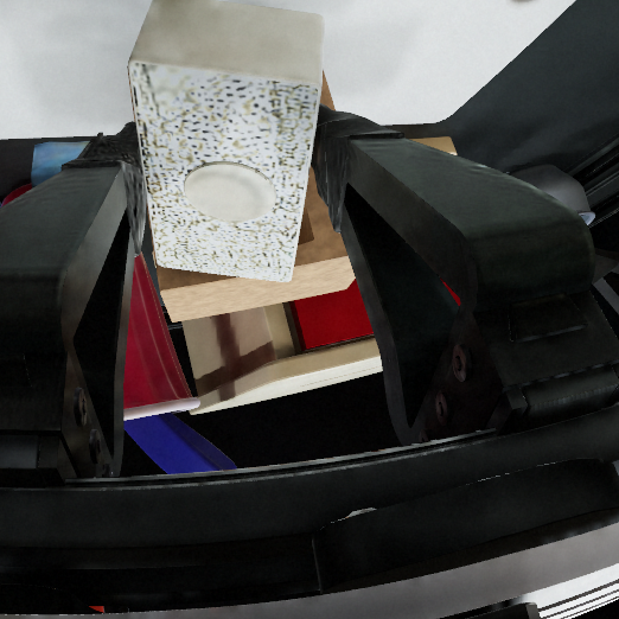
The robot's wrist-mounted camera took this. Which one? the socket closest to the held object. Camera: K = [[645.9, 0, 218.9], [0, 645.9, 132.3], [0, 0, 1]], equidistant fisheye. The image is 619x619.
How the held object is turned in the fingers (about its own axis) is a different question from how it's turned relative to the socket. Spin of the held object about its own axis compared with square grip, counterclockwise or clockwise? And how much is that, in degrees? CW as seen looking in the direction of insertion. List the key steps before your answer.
Across its leading end, its midline runs from [164, 234] to [294, 249]
Square in the fingers, that would run from [163, 246] to [293, 236]
So it's rolled about 14° clockwise
Answer: 14° clockwise
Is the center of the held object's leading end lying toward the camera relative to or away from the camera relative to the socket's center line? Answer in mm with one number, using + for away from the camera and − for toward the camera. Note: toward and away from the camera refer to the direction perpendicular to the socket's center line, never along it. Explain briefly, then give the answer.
Leading end at [229, 242], socket at [245, 217]
Gap along the axis ≈ 11.2 mm
Pushed straight in, it lands at [228, 253]
Its miss has a component of 37.3 px toward the camera
Scale that way ≈ 3.23 px/mm
Offset = 37.3 / 3.23 = 11.5 mm
Answer: -11.5
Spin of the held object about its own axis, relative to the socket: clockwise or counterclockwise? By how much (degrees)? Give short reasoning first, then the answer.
Across its leading end, its midline runs from [164, 234] to [294, 249]
Matched to the socket, that would run from [164, 252] to [292, 231]
So it's rolled about 19° clockwise
Answer: 19° clockwise
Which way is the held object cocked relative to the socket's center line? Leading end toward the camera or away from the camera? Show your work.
If it were straight, the held object would be seen about 17° from end-on
It's seen about 33° from end-on
Its rear end leans 33 - 17 = 16° away from the camera, so its leading end points toward the camera
Answer: Toward
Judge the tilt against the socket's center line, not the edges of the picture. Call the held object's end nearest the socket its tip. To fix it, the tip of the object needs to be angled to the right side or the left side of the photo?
It needs to be angled to the left side.
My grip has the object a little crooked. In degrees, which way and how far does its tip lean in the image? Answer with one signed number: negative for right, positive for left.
-2°
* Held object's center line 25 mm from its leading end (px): [229, 186]
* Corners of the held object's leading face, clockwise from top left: [172, 203], [297, 217], [290, 283], [156, 266]
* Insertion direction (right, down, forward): [0.00, 0.45, 0.89]
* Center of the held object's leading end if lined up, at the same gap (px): [247, 204]
